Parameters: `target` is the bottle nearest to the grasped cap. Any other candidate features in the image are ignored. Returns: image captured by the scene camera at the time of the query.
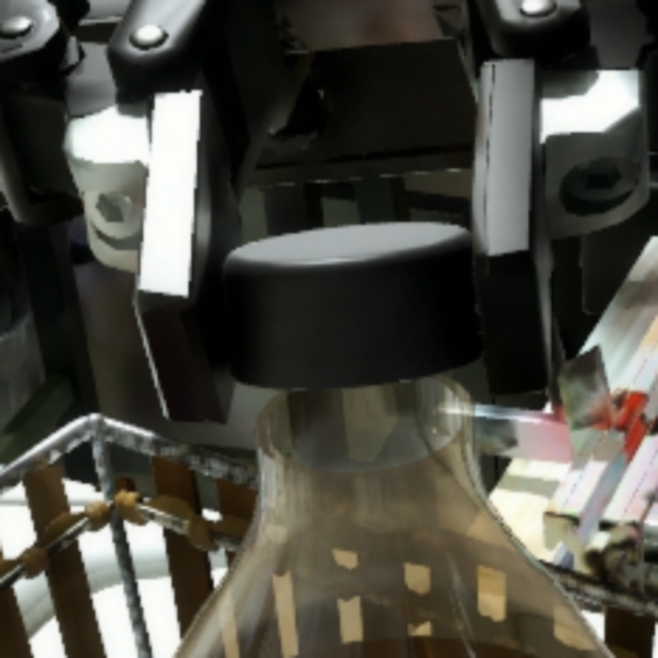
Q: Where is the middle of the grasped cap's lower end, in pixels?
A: (359, 361)

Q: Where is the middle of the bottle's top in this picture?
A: (366, 419)

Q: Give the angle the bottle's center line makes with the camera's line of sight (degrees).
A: 59.3°

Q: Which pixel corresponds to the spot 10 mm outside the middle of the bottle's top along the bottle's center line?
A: (359, 344)

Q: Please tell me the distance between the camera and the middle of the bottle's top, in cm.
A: 23.7 cm

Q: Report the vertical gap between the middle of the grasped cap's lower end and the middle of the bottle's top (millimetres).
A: 7 mm

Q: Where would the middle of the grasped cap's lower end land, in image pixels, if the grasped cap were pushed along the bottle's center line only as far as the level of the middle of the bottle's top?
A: (364, 416)

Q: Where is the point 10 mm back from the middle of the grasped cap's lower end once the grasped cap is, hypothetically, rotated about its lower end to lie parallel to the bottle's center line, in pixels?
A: (352, 284)

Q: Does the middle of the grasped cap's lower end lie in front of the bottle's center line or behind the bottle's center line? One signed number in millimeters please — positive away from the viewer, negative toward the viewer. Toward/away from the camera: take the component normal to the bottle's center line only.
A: 1

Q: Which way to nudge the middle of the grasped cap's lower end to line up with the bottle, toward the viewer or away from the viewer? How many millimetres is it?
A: Toward, 1 mm

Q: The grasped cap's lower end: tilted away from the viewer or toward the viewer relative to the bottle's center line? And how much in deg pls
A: Toward, 17.9°

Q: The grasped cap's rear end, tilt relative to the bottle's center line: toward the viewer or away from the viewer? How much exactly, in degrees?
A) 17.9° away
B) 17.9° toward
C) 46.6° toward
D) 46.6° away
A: A

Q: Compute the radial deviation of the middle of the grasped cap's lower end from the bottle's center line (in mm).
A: 1 mm
